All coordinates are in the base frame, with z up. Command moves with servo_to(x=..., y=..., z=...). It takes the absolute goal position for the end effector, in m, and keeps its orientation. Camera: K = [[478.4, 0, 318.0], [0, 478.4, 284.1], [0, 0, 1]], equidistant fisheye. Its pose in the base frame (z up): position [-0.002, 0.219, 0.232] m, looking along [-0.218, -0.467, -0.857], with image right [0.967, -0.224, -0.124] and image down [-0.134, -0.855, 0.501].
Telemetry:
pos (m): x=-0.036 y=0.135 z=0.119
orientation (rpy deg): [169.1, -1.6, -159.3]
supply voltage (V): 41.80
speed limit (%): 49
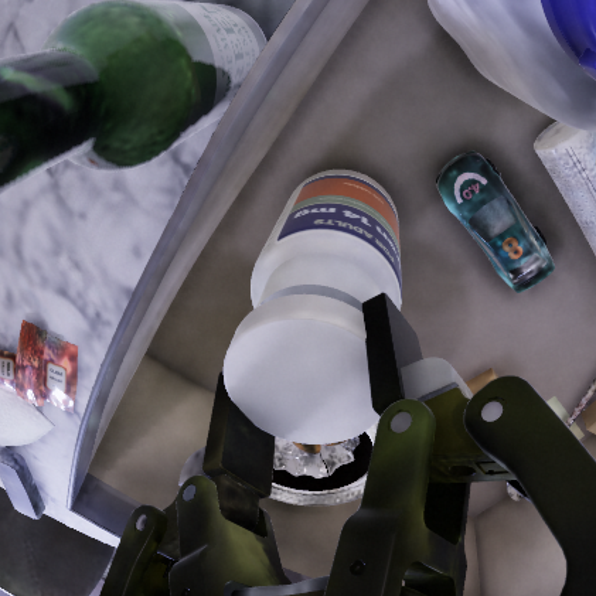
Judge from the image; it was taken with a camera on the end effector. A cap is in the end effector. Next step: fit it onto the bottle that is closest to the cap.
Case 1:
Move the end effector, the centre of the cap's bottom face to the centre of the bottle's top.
servo_to(x=-0.035, y=0.137, z=0.112)
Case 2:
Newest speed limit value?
49%
